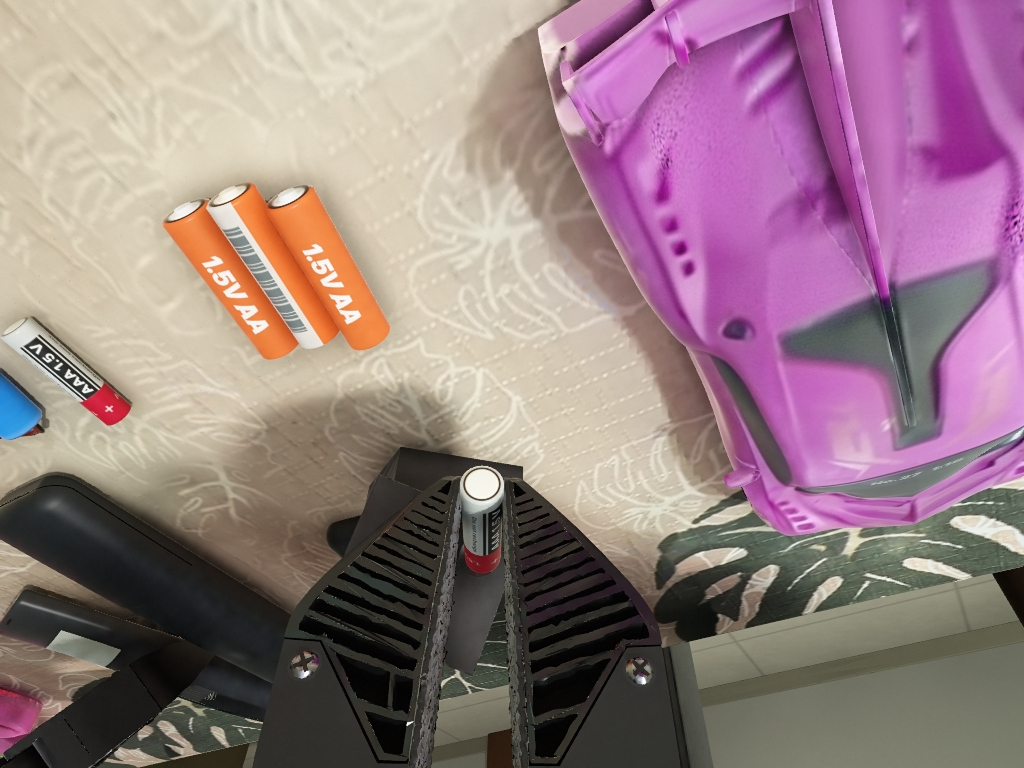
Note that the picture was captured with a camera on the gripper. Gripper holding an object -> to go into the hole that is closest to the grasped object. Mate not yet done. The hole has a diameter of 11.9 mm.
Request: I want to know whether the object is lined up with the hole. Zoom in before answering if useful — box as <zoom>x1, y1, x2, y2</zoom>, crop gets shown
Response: <zoom>370, 500, 530, 660</zoom>
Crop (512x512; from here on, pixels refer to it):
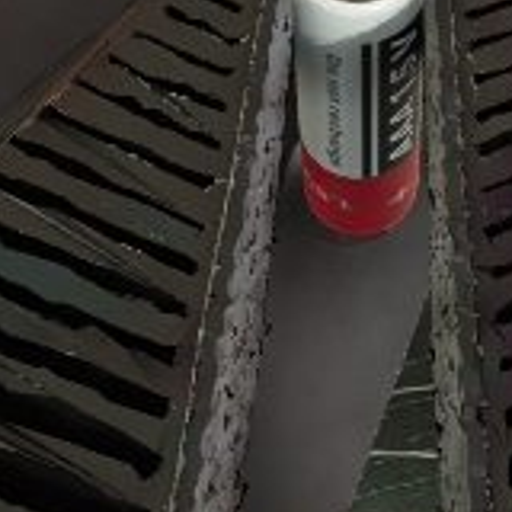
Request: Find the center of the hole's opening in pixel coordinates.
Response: x=347, y=181
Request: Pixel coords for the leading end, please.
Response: x=360, y=185
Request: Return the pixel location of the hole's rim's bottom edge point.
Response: x=346, y=245
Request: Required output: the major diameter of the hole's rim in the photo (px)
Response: 128
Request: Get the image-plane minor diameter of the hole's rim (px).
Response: 122
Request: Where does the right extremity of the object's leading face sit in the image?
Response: x=416, y=186
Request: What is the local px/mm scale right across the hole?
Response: 10.3
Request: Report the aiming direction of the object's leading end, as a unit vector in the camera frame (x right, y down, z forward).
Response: [-0.03, 0.61, 0.79]
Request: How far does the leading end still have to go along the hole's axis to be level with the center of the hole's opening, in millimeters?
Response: Can't tell exactly when looking along the axis: about 0 to 19 mm. A look from the side would help.
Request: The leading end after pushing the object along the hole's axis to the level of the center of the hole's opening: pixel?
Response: x=365, y=178
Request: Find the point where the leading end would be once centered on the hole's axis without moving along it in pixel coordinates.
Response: x=340, y=188
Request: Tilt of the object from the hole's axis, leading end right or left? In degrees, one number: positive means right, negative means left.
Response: -1
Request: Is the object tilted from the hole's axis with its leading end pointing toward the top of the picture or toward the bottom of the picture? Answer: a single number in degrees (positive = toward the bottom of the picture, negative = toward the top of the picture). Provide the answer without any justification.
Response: 25
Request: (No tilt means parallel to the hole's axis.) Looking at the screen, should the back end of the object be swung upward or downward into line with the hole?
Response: downward
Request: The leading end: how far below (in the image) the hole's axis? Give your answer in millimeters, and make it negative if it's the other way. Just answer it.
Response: -0.3
